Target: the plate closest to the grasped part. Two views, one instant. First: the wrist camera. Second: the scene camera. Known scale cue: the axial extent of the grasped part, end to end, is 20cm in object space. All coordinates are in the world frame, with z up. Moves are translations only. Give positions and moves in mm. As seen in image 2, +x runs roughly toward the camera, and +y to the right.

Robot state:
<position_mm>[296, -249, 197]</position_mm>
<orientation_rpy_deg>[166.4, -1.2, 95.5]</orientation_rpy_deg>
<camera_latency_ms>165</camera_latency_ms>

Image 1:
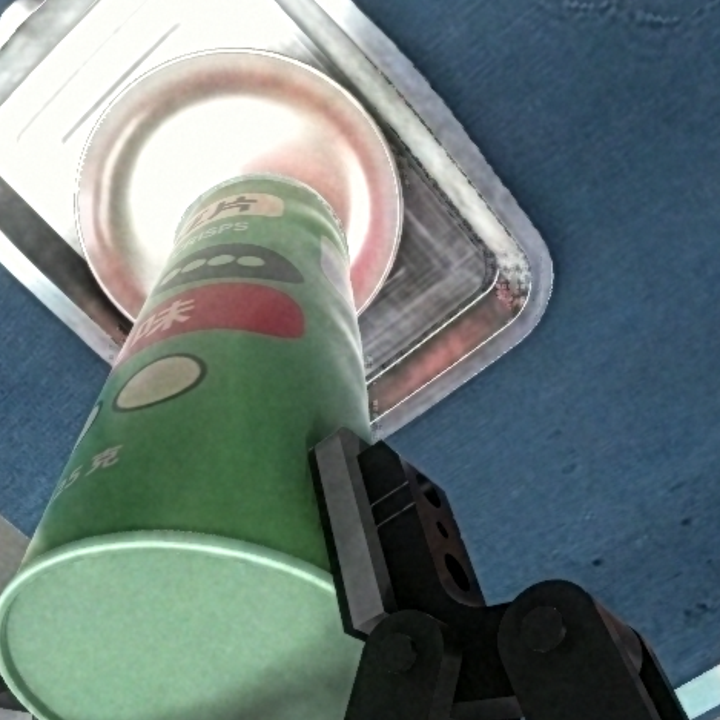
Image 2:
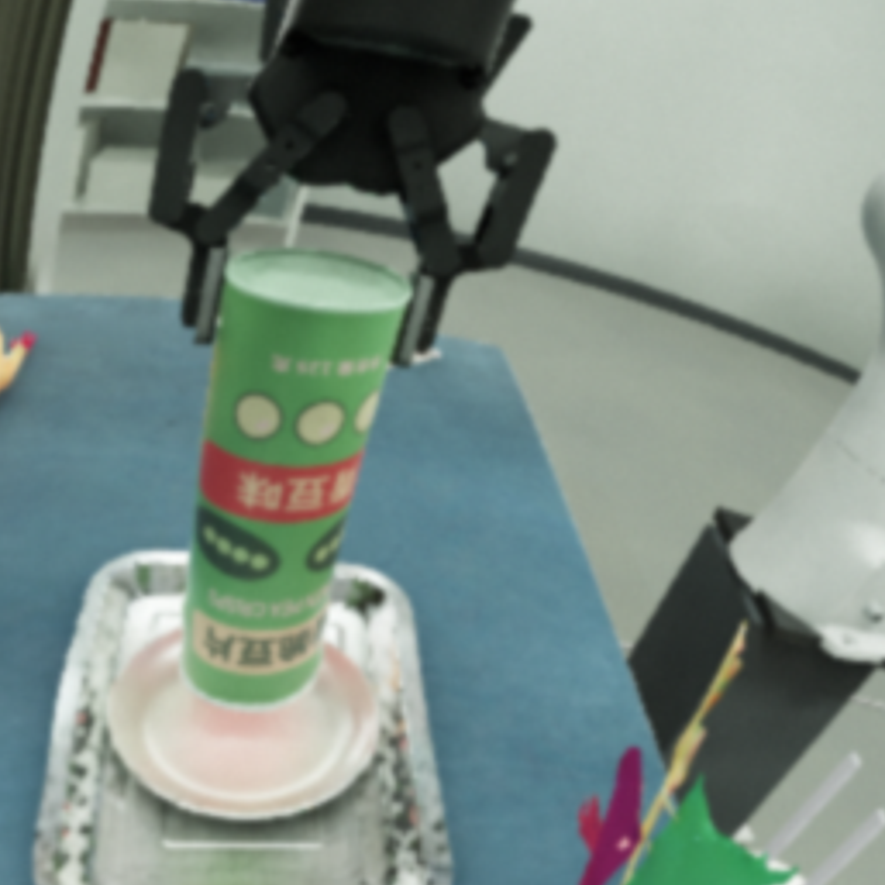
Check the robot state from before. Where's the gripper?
[296, -249, 197]
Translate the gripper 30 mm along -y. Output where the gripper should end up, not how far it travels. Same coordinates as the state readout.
[296, -279, 197]
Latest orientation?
[166.4, -1.2, 95.5]
